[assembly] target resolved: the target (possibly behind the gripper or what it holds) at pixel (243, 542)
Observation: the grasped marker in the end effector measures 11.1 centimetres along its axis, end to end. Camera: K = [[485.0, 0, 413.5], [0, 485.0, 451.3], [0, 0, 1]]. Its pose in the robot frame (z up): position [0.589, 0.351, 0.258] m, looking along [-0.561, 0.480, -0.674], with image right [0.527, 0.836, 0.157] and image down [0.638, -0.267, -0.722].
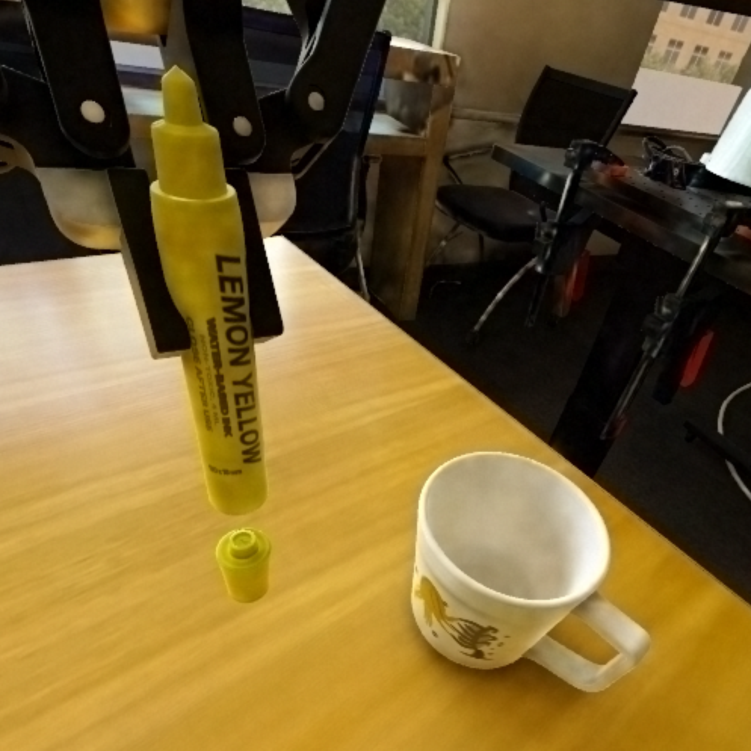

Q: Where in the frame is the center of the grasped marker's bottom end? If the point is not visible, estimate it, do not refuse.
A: [239, 495]
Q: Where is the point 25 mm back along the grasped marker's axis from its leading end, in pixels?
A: [231, 438]
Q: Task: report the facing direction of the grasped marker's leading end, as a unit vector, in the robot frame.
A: [0.00, 0.01, -1.00]
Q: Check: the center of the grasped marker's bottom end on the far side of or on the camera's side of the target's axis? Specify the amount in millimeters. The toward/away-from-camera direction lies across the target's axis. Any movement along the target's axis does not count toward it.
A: 3.2 mm to the far side
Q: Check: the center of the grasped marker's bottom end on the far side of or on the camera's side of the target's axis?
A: Far side
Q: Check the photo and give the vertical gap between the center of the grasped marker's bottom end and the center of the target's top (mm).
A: 21.1
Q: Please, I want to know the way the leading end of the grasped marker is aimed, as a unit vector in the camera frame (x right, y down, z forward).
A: [-0.15, 0.72, 0.68]
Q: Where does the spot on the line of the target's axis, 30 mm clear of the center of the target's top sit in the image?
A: [235, 484]
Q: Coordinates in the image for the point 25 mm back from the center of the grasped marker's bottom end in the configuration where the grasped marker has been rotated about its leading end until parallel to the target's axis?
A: [232, 438]
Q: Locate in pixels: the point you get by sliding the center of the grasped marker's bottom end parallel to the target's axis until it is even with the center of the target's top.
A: [244, 534]
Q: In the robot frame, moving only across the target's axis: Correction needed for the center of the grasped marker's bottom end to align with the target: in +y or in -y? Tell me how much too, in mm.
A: 1.6 mm -y
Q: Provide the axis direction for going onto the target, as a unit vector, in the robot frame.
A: [0.00, 0.00, -1.00]
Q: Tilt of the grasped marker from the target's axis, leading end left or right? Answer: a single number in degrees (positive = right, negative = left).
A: 0.5
